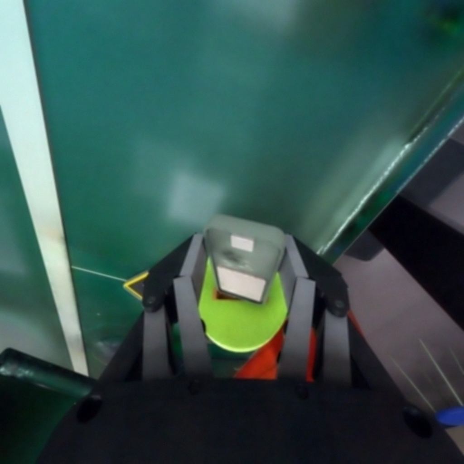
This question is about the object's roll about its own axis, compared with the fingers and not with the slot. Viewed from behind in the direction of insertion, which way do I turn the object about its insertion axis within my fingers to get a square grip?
Anticlockwise
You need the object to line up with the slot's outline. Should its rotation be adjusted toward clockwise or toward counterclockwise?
It should be adjusted toward counterclockwise.
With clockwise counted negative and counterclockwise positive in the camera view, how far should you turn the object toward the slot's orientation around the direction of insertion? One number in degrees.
+16°
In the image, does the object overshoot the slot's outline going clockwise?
Yes.
